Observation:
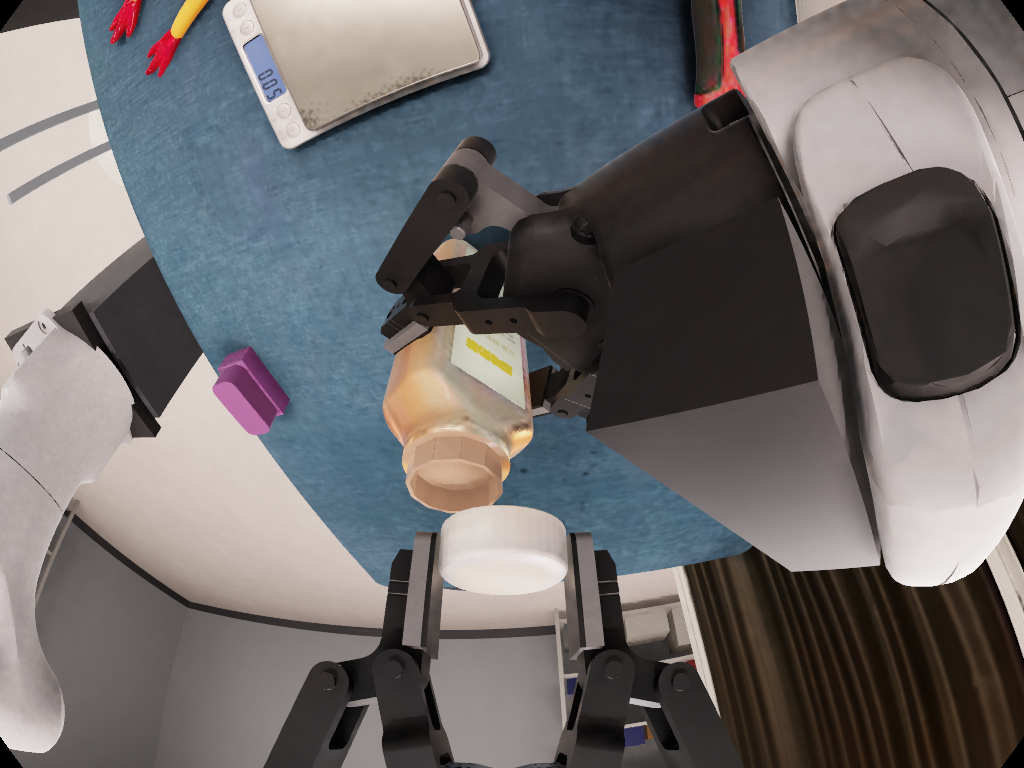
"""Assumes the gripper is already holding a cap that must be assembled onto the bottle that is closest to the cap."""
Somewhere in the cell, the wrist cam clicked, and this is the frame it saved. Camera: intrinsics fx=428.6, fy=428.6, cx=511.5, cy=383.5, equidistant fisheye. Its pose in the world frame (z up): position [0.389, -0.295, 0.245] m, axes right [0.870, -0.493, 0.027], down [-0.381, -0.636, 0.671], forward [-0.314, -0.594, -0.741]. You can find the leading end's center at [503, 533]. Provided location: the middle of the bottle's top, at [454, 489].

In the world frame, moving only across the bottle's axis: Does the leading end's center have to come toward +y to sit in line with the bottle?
Yes
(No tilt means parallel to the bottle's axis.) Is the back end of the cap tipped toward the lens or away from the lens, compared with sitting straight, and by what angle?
Away from the lens, 2°
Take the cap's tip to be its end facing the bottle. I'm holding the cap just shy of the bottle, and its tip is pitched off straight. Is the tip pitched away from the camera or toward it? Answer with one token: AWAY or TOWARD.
TOWARD
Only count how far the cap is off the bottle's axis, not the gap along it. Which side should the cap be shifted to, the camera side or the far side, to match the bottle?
The far side, 4.3 mm.
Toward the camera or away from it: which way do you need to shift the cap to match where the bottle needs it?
Away
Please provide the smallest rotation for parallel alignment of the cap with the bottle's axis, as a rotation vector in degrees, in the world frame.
[-2, 2, 0]
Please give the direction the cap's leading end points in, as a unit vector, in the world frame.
[0.03, 0.03, -1.00]
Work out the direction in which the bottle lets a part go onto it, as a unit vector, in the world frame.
[0.00, 0.00, -1.00]
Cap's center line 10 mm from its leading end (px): [503, 561]
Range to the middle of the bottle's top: 15.7 cm
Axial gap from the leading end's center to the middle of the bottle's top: 20.1 mm
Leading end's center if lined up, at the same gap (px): [450, 538]
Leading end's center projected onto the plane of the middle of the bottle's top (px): [502, 483]
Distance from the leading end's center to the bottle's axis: 17.8 mm
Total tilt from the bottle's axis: 3°
